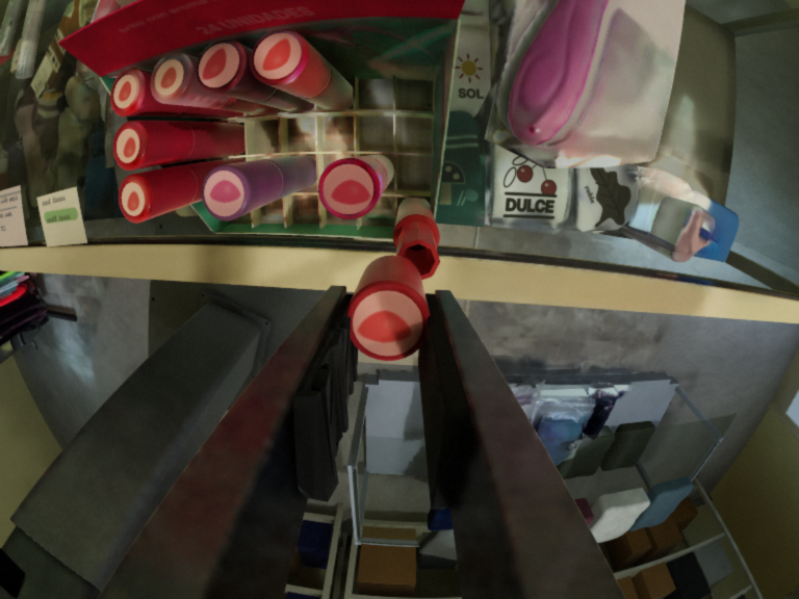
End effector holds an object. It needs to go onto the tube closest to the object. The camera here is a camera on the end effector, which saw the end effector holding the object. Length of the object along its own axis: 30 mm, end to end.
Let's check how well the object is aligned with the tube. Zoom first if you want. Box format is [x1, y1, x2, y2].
[280, 180, 490, 390]
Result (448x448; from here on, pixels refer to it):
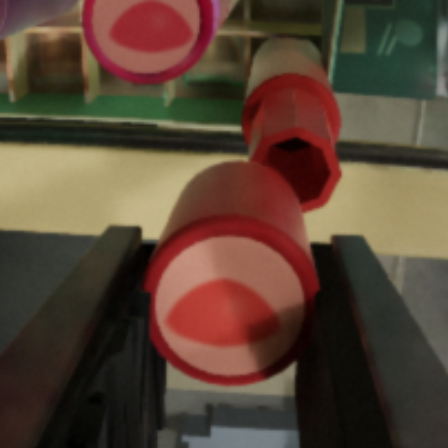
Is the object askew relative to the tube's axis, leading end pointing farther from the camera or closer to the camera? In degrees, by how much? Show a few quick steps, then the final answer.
Leading end at (237, 223)
30 mm back along its center line: (229, 307)
If it were straight, that would be at (221, 342)
The difference has a component of 33.6 px closer to the camera
At about 9.34 px/mm, that's 33.6 / 9.34 = 3.6 mm
Its back end leans asin(3.6 / 30) = 7° that way, so its leading end points farther from the camera
So: 7° farther
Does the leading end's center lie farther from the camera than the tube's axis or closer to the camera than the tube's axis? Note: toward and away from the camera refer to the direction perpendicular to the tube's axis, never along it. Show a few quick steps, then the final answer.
Leading end at (237, 223), tube at (294, 172)
Gap along the axis ≈ 6.5 mm
Pushed straight on, it lands at (240, 206)
Its miss has a component of 36.3 px farther from the camera
Scale that way ≈ 6.91 px/mm
Offset = 36.3 / 6.91 = 5.3 mm
So: Farther
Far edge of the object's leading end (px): (235, 285)
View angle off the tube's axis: 18°
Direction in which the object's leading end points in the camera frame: [0.00, -0.30, 0.96]
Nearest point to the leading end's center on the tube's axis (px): (294, 188)
